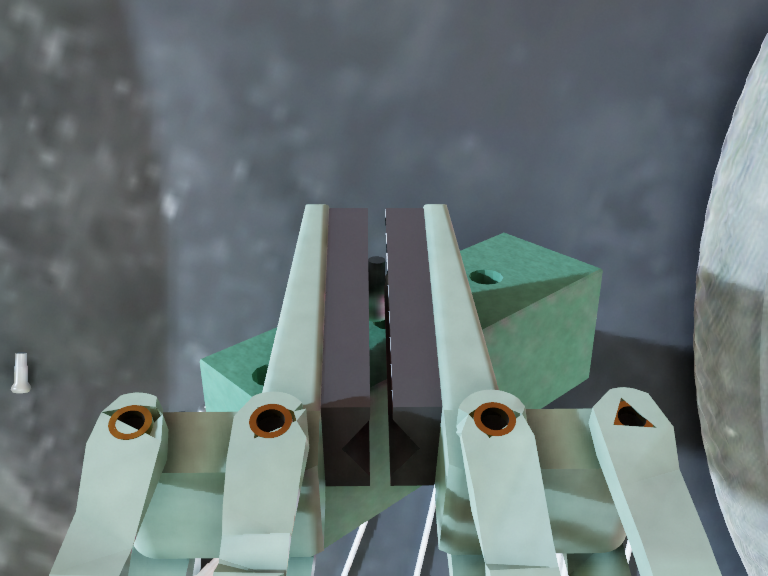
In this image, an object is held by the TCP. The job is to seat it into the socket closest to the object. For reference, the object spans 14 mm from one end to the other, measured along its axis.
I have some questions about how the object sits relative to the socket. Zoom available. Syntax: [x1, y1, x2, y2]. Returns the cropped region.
[310, 240, 480, 410]
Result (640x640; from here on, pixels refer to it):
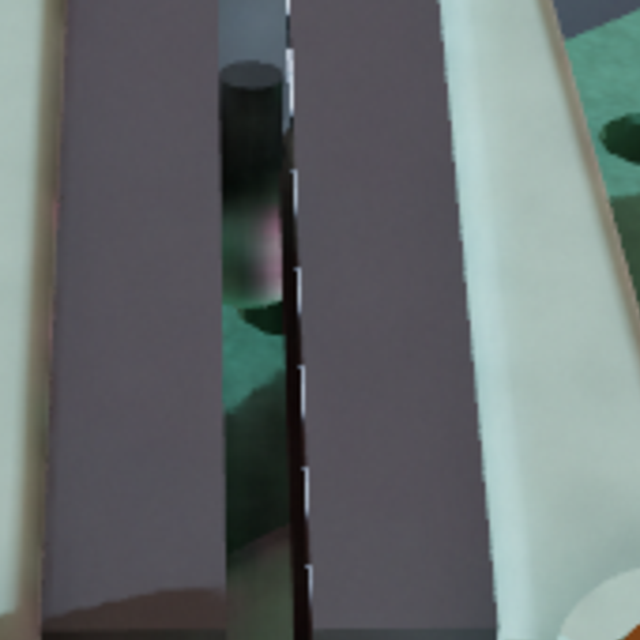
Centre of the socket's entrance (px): (304, 303)
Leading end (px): (245, 288)
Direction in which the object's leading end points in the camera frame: [-0.03, 0.89, 0.46]
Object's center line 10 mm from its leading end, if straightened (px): (244, 131)
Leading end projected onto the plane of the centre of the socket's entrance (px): (246, 347)

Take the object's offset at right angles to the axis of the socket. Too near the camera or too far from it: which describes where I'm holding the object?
Too near the camera.

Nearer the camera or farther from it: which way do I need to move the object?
Farther from it.

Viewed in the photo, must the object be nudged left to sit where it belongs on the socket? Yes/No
No

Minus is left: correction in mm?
3.4 mm

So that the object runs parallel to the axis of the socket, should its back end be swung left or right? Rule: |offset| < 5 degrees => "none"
none

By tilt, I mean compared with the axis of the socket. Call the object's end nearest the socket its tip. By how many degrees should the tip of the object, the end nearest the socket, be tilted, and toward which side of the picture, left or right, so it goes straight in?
2° to the right
